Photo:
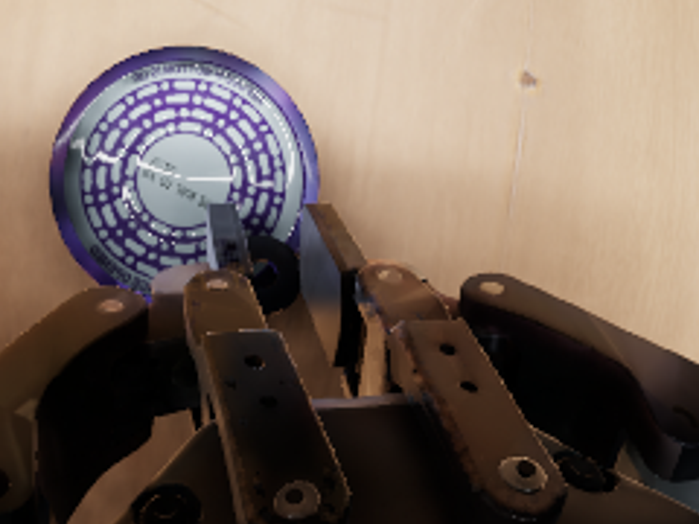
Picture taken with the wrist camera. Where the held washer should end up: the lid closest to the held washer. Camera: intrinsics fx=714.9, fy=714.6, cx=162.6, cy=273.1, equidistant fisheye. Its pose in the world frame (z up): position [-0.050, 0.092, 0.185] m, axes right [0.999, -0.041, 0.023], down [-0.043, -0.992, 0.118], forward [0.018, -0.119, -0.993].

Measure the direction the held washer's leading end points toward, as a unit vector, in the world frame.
[0.00, -0.42, -0.91]
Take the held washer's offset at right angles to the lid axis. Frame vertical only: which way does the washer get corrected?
Toward the top
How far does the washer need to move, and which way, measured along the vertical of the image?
23 mm toward the top
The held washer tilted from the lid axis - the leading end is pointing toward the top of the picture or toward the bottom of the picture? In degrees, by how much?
Hard to tell from this view: probably between 3 degrees down and 82 degrees down. A closer look or another angle would help.
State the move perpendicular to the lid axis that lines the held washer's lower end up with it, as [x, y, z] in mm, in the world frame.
[-17.4, 23.7, 0.0]
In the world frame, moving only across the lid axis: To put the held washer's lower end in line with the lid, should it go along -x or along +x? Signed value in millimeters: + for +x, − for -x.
-17
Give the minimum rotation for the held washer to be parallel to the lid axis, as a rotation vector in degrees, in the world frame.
[25, 0, 0]
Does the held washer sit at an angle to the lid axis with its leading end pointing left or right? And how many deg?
Unclear from this view: somewhere between 32 degrees left and 47 degrees right. I'd look again from closer, or from another side.
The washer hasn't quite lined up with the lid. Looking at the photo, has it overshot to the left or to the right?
It has overshot to the right.
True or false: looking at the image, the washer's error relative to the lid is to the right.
True
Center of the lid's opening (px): (185, 180)
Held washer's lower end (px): (262, 276)
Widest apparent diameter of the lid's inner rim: 242 px
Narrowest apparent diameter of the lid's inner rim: 240 px
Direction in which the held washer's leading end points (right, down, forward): [0.00, 0.31, 0.95]
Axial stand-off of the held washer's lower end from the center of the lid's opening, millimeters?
Unclear from nearly end-on: roughly 1 to 19 mm. A side view would settle it.
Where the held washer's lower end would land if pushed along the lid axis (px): (258, 273)
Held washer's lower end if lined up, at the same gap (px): (186, 179)
